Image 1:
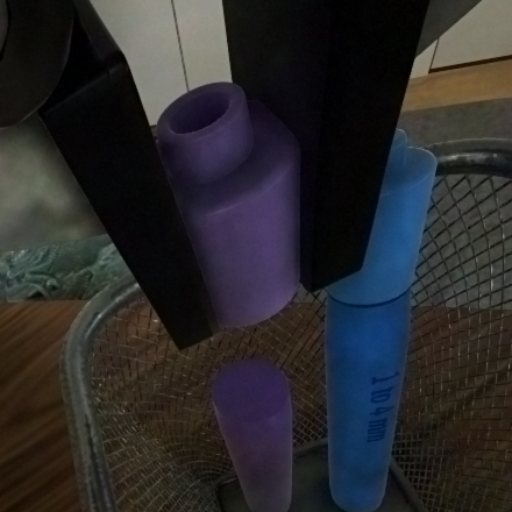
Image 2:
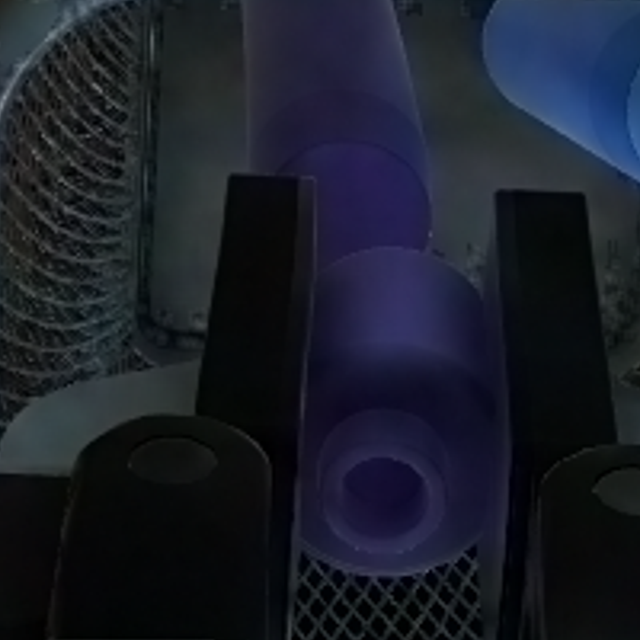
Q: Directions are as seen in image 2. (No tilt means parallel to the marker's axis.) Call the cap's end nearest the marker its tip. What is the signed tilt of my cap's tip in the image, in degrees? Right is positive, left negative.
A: 6°
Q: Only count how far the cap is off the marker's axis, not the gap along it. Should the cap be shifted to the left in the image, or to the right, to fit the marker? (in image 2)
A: It should be shifted to the left.
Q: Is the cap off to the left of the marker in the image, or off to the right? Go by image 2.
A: It's off to the right.
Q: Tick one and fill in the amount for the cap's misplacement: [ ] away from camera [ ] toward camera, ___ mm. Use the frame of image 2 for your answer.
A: Toward camera, 1.1 mm
